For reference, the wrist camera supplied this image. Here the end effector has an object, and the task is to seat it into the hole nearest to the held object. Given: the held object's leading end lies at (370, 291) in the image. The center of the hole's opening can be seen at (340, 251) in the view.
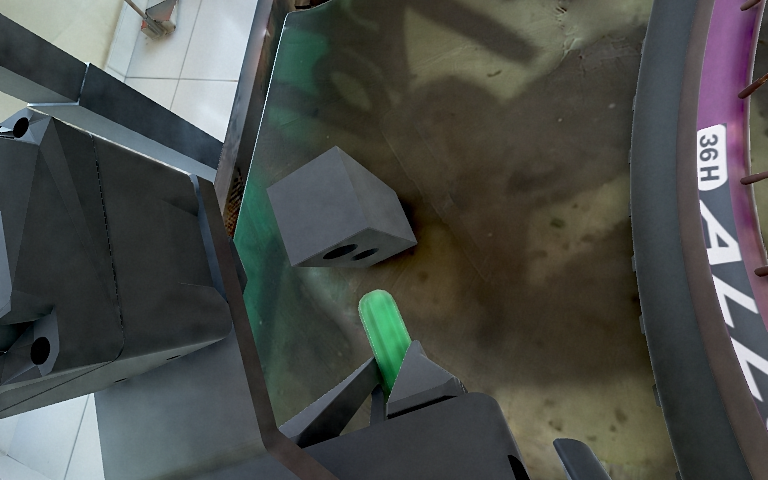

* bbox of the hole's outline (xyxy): [322, 244, 358, 259]
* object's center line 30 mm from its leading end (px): (393, 348)
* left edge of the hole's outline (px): (323, 258)
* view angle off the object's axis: 84°
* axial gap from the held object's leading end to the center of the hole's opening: 27.2 mm
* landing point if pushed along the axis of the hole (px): (352, 244)
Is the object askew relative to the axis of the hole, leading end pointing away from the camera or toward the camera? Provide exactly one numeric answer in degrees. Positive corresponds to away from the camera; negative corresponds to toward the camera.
2
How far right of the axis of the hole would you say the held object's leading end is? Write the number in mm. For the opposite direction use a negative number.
7.6
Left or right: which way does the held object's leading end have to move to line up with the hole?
left
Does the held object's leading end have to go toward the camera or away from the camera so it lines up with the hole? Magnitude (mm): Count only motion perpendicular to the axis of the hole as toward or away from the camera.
Hard to tell from this view: somewhere between 1.0 mm toward and 9.0 mm away. A closer look or another angle would help.
